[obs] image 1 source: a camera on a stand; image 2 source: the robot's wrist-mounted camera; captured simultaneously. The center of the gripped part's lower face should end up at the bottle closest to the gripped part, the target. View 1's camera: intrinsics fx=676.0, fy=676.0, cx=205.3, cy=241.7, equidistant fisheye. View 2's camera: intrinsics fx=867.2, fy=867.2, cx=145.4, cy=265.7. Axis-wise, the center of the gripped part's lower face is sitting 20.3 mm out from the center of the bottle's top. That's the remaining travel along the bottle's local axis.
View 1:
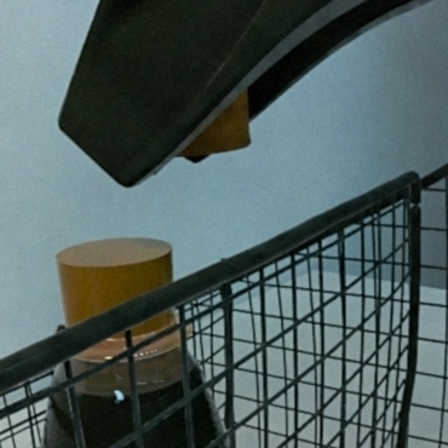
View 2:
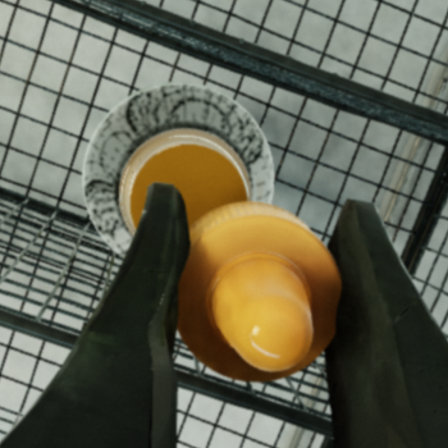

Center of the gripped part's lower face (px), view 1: x=180, y=148
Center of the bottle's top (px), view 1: x=113, y=250
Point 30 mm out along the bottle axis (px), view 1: x=102, y=110
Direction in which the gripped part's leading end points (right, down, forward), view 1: [0.06, 0.97, 0.25]
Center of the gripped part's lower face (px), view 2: x=247, y=280
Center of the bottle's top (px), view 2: x=188, y=203
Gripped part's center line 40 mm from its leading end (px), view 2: x=271, y=330
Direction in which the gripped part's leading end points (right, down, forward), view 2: [0.03, -0.17, 0.99]
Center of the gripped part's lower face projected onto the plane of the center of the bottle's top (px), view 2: x=237, y=263
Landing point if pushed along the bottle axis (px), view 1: x=186, y=239
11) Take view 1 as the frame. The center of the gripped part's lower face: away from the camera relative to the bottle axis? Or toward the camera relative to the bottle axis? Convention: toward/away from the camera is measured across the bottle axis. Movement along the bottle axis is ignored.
Away
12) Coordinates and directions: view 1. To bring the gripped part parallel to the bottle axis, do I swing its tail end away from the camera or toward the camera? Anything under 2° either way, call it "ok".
ok
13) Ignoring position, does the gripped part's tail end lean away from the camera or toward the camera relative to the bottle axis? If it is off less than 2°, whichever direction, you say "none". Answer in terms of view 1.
none
